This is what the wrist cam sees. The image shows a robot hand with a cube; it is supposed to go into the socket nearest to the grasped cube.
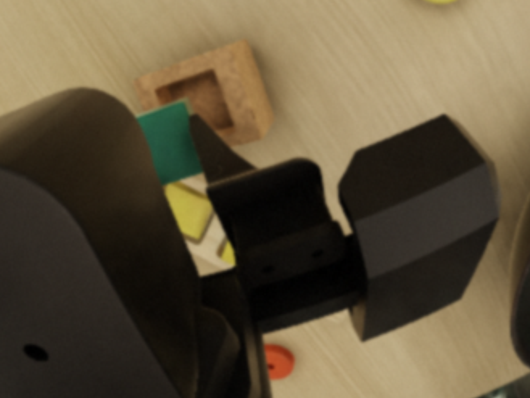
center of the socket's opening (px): [194, 110]
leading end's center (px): [167, 138]
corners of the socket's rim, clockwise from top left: [153, 88], [213, 68], [236, 132], [176, 147]
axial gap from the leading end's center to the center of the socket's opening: 0.0188 m
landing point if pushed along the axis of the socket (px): [182, 127]
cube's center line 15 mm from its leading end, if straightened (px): [153, 148]
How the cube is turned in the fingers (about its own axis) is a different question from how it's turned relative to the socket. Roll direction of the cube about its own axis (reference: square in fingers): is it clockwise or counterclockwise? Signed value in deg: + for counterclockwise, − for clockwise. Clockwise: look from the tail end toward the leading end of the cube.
0
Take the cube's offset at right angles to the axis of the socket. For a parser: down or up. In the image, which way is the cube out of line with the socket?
down
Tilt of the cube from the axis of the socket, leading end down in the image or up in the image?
down
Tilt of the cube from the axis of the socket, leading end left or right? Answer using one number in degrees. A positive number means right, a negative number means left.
-17
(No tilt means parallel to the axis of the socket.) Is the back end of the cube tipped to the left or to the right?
right
